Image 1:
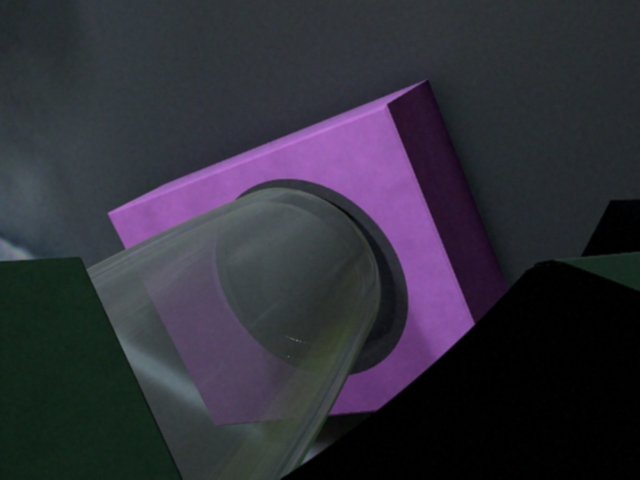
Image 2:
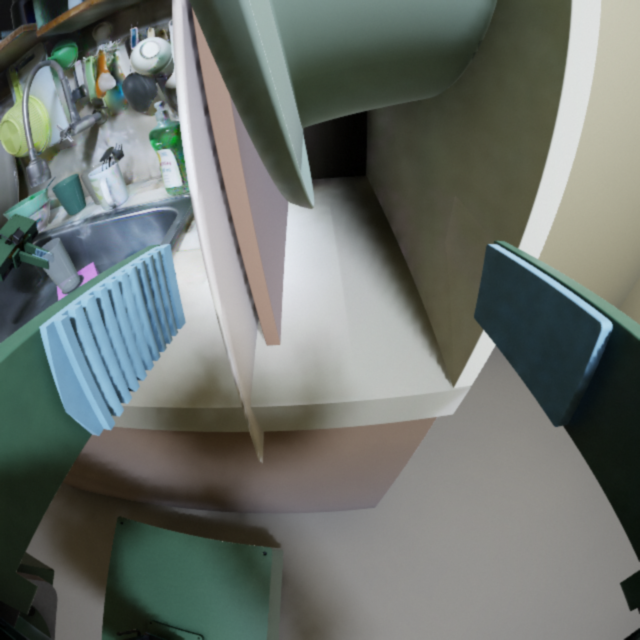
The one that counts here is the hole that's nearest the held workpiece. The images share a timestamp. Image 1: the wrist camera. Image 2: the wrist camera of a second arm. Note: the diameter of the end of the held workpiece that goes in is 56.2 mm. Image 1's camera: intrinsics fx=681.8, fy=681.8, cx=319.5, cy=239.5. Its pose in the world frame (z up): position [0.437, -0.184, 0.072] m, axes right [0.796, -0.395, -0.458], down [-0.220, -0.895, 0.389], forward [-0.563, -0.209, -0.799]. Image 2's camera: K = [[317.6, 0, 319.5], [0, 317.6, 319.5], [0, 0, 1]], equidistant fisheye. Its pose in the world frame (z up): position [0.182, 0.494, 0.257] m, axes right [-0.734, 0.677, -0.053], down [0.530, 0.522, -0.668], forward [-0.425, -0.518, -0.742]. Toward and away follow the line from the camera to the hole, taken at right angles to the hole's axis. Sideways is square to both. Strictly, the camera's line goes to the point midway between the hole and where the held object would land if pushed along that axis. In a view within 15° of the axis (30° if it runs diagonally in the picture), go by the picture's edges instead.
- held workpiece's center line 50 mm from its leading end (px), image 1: (204, 361)
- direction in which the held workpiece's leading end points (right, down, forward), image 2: [0.08, 0.66, 0.75]
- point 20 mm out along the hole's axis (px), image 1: (271, 313)
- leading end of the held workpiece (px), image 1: (299, 270)

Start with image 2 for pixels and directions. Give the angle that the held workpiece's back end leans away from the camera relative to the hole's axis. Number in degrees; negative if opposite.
1
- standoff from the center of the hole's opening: 3.4 mm
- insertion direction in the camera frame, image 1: [0.46, -0.39, 0.80]

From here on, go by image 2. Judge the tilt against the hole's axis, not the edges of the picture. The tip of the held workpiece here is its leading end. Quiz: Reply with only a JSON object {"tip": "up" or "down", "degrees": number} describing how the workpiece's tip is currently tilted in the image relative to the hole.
{"tip": "up", "degrees": 2}
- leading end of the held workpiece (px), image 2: (71, 284)
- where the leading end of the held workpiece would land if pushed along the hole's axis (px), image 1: (304, 265)
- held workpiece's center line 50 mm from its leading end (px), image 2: (60, 268)
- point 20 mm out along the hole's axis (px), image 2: (68, 278)
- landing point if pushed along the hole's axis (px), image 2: (72, 286)
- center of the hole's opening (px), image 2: (72, 284)
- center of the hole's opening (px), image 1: (305, 282)

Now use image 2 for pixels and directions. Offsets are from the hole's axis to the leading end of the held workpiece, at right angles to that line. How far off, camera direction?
4.7 mm too close to the camera.

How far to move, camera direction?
4.7 mm away from the camera.
